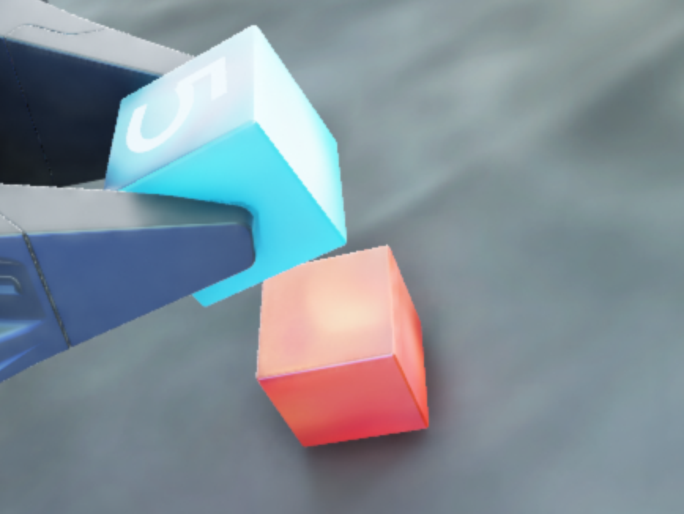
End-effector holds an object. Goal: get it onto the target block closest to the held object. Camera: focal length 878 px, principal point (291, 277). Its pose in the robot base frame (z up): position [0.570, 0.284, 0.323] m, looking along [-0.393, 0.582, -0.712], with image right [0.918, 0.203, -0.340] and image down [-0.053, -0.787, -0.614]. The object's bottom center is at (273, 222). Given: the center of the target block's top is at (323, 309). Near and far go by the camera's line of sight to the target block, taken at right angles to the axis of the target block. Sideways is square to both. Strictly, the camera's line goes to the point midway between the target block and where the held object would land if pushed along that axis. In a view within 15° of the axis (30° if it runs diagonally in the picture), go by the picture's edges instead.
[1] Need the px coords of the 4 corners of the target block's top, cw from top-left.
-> (261, 269), (389, 242), (395, 355), (254, 380)

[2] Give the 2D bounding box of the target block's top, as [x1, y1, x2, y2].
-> [254, 242, 395, 380]

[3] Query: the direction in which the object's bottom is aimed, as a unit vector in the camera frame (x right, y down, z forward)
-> [0.51, 0.61, 0.61]

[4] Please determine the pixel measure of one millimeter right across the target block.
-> 4.7

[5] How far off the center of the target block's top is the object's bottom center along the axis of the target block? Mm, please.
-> 30.0 mm

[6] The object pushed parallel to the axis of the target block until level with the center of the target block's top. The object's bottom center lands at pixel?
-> (323, 315)

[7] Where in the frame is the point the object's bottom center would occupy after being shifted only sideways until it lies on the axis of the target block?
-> (274, 216)

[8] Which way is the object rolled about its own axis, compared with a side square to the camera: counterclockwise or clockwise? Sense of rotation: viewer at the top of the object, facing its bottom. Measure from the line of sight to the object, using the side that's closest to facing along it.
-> Clockwise

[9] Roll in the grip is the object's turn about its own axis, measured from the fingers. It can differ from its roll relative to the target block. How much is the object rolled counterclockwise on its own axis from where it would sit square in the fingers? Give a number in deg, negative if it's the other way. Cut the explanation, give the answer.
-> 8

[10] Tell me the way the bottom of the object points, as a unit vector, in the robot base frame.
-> [0.20, -0.02, -0.98]

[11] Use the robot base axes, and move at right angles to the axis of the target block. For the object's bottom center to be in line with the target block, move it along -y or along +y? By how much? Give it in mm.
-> 1.7 mm +y

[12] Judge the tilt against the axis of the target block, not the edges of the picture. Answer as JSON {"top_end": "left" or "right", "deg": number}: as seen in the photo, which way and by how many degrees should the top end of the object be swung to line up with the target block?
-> {"top_end": "right", "deg": 9}

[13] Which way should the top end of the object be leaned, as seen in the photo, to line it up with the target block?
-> Right

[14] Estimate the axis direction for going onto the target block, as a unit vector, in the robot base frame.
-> [0.00, 0.00, -1.00]

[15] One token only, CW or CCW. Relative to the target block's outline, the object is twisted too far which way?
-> CCW

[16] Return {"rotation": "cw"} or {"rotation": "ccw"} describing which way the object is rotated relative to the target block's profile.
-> {"rotation": "ccw"}

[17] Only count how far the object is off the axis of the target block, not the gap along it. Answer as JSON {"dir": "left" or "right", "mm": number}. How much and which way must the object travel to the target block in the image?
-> {"dir": "right", "mm": 0.8}

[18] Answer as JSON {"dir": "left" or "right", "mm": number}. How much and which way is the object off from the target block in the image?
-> {"dir": "left", "mm": 0.8}

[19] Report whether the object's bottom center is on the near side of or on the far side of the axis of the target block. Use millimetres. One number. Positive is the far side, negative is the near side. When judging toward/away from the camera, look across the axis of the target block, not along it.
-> -1.5

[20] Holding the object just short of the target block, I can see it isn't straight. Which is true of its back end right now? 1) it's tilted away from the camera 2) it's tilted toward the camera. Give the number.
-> 1

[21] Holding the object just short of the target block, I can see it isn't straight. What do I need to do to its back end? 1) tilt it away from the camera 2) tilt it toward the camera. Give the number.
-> 2
